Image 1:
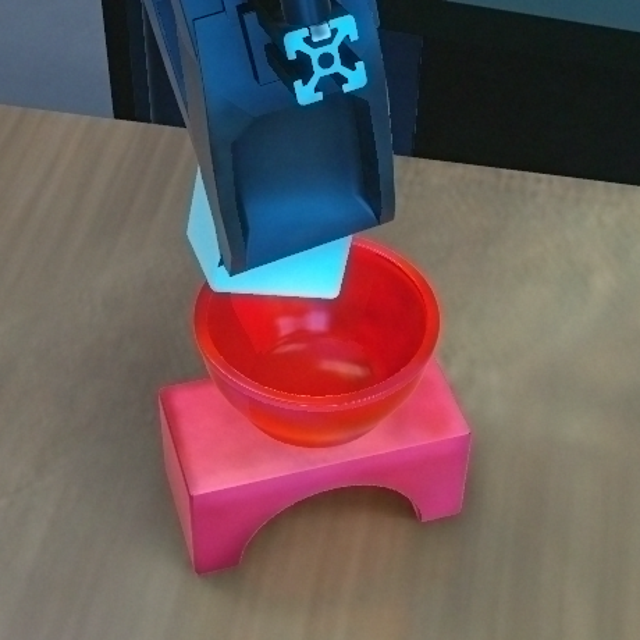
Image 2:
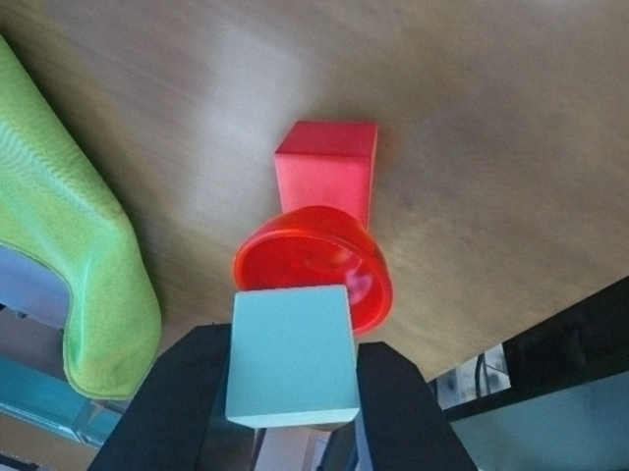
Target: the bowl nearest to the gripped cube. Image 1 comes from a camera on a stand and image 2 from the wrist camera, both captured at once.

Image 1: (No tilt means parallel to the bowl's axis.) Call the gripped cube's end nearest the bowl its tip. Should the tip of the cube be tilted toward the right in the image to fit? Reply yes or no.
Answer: yes
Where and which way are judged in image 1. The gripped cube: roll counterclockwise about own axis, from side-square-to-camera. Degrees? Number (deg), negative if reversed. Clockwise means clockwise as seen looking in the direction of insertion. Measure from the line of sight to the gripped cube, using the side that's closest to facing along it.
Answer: +18
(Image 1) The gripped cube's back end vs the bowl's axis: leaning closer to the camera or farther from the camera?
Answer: Farther
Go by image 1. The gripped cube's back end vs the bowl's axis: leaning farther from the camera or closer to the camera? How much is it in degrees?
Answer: 19° farther
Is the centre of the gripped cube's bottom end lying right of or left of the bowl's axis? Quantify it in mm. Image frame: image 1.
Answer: 11 mm left
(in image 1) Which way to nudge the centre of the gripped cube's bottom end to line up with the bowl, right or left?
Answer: Right
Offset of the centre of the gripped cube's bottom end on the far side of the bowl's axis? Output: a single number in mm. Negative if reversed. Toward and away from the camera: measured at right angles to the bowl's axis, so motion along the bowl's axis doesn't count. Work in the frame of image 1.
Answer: -2
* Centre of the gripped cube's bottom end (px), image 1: (260, 268)
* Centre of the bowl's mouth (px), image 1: (317, 312)
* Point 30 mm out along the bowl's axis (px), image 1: (320, 192)
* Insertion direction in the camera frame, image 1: [-0.04, 0.70, 0.72]
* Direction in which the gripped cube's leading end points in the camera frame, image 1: [-0.21, 0.88, 0.43]
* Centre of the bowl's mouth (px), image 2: (309, 292)
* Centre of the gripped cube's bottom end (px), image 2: (295, 307)
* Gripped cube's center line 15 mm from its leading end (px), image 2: (297, 375)
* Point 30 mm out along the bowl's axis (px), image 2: (277, 396)
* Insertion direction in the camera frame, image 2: [0.22, -0.64, 0.74]
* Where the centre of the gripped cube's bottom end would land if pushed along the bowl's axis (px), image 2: (309, 266)
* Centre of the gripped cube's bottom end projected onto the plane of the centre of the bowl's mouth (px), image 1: (261, 321)
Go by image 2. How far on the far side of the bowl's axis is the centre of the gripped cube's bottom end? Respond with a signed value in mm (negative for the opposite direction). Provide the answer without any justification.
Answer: -11
